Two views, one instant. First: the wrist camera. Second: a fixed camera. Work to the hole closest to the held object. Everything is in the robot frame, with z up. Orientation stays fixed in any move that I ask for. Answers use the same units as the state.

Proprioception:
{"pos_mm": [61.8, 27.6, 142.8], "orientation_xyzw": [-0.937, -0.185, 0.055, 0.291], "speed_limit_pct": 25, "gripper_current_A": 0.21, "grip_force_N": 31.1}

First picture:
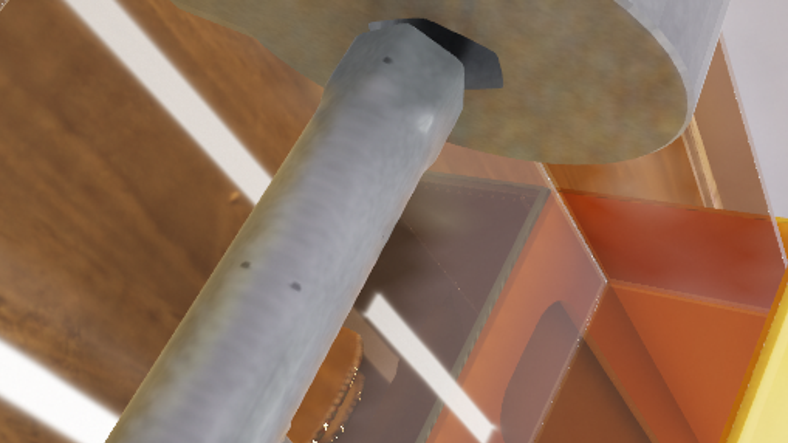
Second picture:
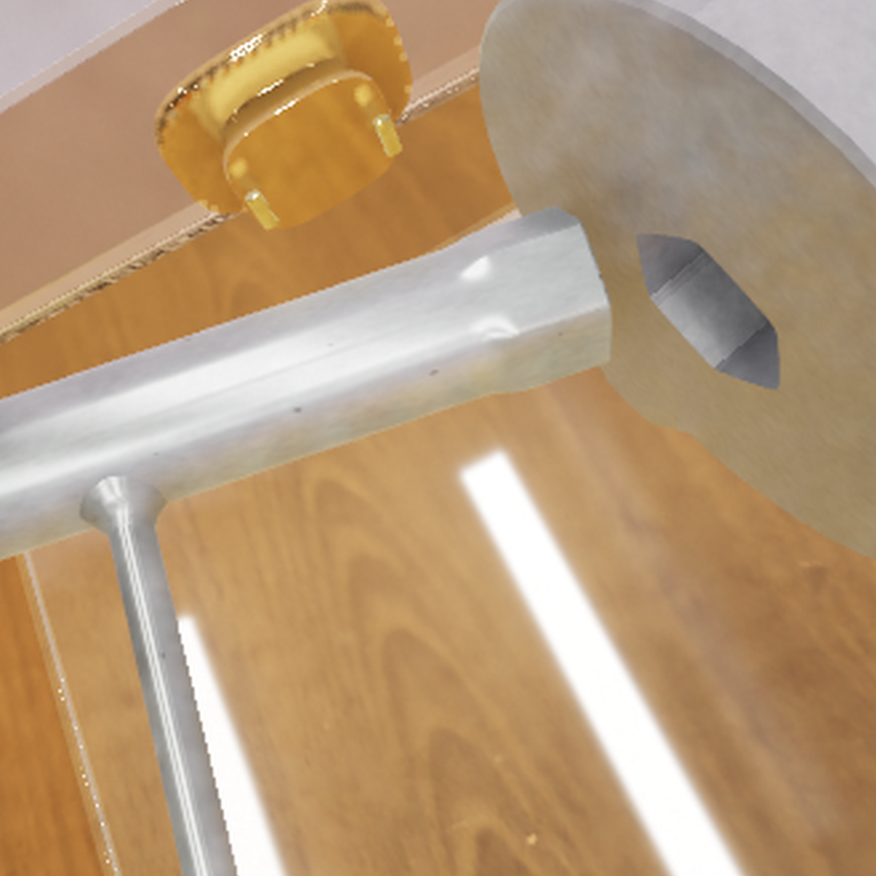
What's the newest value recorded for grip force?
31.1 N
